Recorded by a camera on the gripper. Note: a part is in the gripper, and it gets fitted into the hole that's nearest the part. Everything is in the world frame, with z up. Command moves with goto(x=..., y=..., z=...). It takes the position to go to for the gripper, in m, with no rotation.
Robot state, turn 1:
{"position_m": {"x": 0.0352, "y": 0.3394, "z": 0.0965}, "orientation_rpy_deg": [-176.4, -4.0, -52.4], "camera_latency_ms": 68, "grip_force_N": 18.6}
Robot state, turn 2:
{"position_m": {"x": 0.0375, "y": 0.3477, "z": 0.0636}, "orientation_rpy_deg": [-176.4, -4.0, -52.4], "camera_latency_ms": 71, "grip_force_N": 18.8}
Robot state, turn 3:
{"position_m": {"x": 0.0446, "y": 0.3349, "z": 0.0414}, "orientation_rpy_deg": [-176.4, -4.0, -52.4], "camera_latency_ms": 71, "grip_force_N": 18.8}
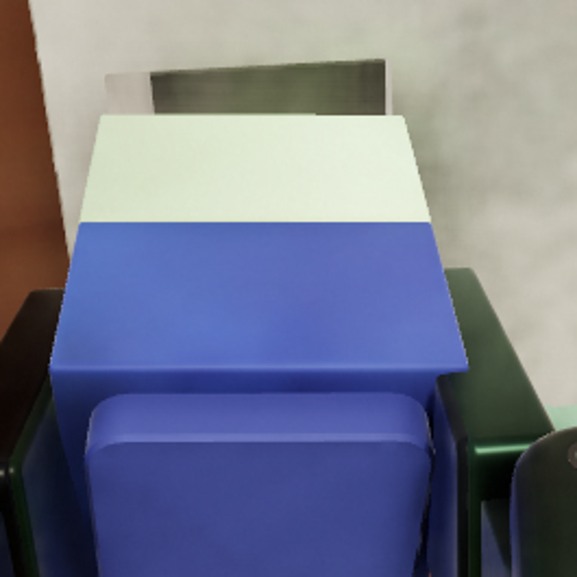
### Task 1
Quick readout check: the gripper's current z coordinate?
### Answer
0.0414
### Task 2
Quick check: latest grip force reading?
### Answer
18.8 N
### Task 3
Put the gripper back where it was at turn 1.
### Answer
goto(x=0.0352, y=0.3394, z=0.0965)
